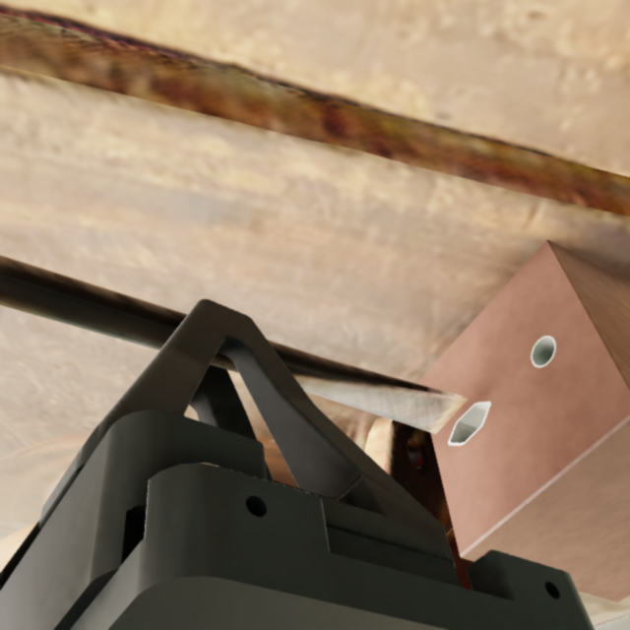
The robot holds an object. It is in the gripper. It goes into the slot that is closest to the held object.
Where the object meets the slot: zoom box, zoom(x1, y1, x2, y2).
zoom(260, 280, 520, 540)
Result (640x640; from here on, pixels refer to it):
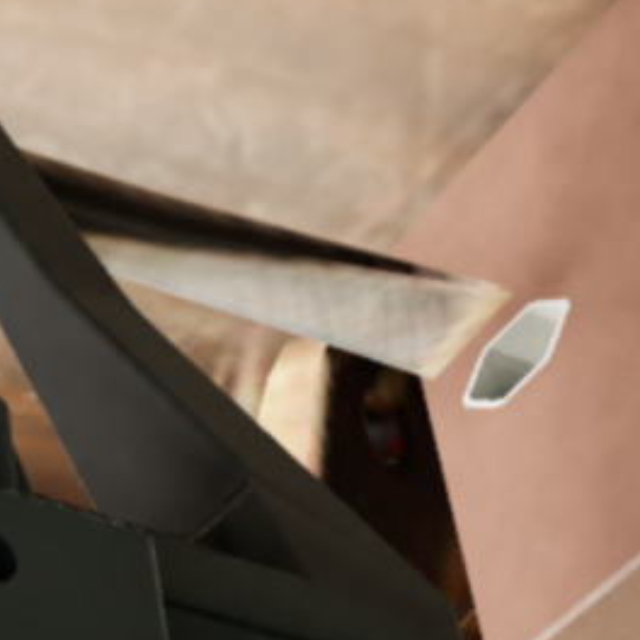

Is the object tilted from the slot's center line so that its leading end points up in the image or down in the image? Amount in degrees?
Up, 3°

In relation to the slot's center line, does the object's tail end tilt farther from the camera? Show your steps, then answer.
Leading end at (470, 334)
50 mm back along its center line: (135, 233)
If it were straight, that would be at (118, 203)
The difference has a component of 22.2 px closer to the camera
At about 3.41 px/mm, that's 22.2 / 3.41 = 6.5 mm
Its tail end leans asin(6.5 / 50) = 7° that way, so its leading end points farther from the camera
So: No

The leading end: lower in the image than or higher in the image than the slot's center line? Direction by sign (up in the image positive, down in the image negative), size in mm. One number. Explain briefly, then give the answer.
Leading end at (470, 334), slot at (514, 354)
Gap along the axis ≈ 7.3 mm
Pushed straight in, it lands at (516, 351)
Its miss has a component of 3.2 px up in the image
Scale that way ≈ 7.99 px/mm
Offset = 3.2 / 7.99 = 0.4 mm
So: 0.4

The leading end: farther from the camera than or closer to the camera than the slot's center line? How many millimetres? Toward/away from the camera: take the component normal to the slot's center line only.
Closer, 0.2 mm
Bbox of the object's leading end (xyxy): [428, 285, 513, 381]
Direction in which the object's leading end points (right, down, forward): [0.83, 0.29, 0.48]
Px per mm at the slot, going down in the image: 8.0
